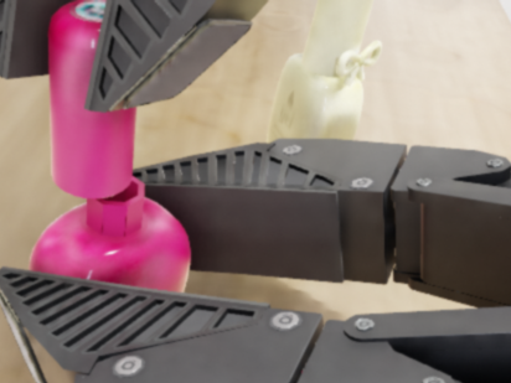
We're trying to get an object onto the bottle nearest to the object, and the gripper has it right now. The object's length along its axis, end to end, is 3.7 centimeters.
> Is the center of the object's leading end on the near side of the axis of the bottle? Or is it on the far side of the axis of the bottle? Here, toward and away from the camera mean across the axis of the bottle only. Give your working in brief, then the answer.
Lower end at x=92, y=176, bottle at x=116, y=188
Gap along the axis ≈ 1.6 mm
Pushed straight on, it lands at x=91, y=182
Its miss has a component of 4.5 px to the far side
Scale that way ≈ 2.55 px/mm
Offset = 4.5 / 2.55 = 1.8 mm
Answer: Far side

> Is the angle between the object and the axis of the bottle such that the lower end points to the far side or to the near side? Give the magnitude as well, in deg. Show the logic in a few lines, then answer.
If it were straight, the object would be seen about 56° from end-on
It's seen about 55° from end-on
Its back end leans 56 - 55 = 1° to the near side, so its lower end points to the far side
Answer: Far side, 1 degree

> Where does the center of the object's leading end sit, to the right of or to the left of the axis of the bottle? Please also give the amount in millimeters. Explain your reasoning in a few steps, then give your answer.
Lower end at x=92, y=176, bottle at x=116, y=188
Gap along the axis ≈ 1.6 mm
Pushed straight on, it lands at x=91, y=182
Its miss has a component of 24.7 px left
Scale that way ≈ 4.46 px/mm
Offset = 24.7 / 4.46 = 5.5 mm
Answer: Left, 5.5 mm
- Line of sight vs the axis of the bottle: 55 degrees
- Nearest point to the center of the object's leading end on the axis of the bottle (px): x=116, y=182
